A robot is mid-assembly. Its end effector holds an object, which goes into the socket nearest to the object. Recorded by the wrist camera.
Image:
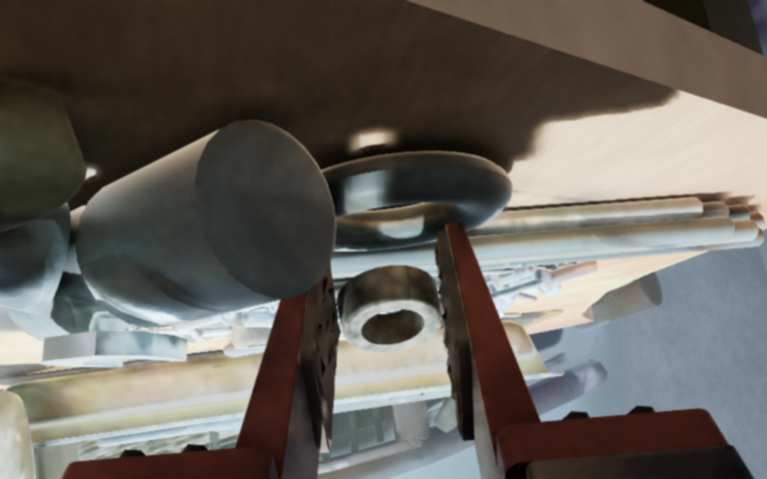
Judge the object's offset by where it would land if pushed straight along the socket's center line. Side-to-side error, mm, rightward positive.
-3.9 mm
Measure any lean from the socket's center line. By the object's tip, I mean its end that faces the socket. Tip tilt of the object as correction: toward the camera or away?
As correction, the tip should be tilted 26.2° toward the camera.
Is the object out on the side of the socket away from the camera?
Yes
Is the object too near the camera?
No
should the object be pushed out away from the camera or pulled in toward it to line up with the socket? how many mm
pulled in toward the camera, 9.0 mm
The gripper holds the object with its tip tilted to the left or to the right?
The tip is tilted to the left.
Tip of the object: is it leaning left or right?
Left.
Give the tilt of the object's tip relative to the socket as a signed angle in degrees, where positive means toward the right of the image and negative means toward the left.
-3.2°
